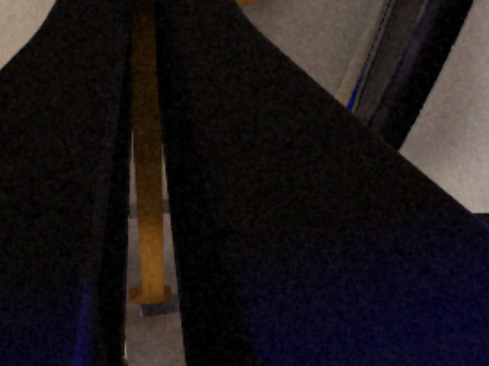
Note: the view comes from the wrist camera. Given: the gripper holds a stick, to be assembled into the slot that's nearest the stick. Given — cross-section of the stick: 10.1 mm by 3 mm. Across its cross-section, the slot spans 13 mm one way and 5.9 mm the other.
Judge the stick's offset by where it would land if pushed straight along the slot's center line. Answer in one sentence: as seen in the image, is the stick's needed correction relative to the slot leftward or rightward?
Its needed correction is rightward.
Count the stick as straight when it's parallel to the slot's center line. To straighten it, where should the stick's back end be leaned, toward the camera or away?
It should be leaned away from the camera.
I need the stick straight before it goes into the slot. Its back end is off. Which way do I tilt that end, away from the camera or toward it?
Away from the camera.
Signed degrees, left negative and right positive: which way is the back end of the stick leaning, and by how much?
+3°
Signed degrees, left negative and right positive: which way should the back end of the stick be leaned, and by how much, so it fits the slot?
-3°
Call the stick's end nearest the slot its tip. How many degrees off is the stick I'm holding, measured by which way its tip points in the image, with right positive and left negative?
-3°
